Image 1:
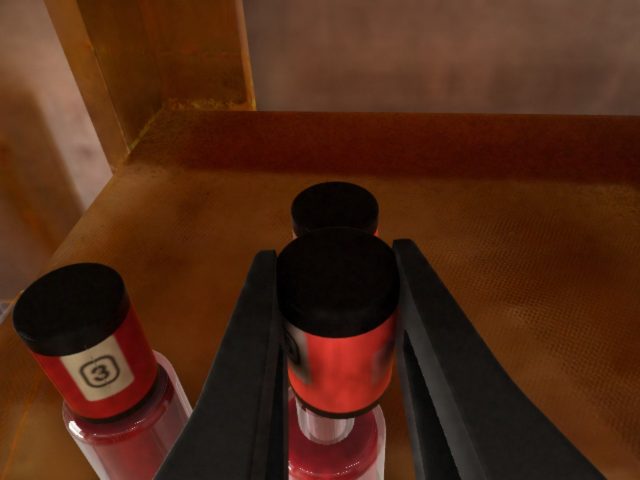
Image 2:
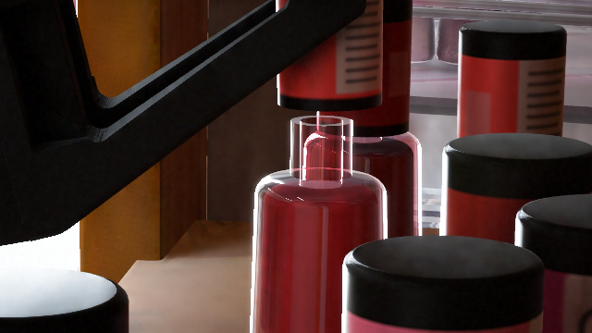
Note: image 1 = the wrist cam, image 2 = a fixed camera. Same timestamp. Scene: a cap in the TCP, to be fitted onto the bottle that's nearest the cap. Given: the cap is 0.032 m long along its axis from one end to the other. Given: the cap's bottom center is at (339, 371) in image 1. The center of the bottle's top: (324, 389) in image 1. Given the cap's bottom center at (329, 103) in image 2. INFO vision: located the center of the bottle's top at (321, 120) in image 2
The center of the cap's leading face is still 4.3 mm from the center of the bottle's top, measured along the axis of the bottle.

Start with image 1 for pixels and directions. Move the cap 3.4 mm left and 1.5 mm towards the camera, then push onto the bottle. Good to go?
Yes. It's already straight, so go ahead.
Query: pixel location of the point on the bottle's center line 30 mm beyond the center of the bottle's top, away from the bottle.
(319, 295)
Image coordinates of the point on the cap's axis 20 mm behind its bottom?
(337, 310)
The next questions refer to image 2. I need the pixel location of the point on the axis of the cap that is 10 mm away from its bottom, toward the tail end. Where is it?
(329, 55)
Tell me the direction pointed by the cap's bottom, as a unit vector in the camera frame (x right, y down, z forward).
[0.01, 0.98, 0.19]
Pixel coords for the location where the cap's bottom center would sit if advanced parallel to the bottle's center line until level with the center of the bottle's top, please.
(329, 123)
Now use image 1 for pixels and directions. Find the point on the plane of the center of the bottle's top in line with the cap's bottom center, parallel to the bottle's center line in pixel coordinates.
(340, 383)
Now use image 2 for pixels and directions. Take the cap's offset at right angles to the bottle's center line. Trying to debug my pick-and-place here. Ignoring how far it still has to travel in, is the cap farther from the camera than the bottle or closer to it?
Closer
